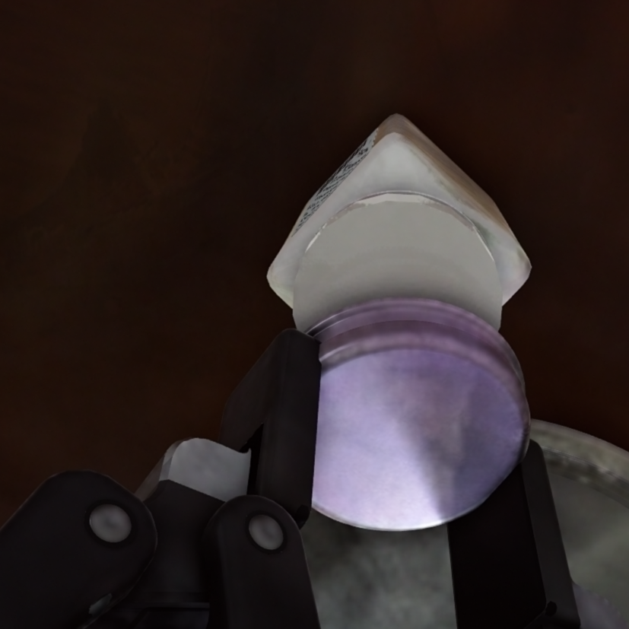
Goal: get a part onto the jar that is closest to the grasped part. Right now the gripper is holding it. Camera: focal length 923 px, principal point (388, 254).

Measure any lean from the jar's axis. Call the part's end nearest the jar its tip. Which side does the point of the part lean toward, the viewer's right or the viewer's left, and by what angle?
The viewer's left, 6°
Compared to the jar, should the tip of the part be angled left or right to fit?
Right.
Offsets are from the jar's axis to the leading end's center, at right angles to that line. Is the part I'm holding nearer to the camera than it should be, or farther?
It's farther than it should be.
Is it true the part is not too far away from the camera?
No
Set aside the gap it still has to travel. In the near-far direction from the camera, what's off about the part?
It's too far from the camera.
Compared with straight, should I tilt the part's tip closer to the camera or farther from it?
Farther from the camera.
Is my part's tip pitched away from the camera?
No.
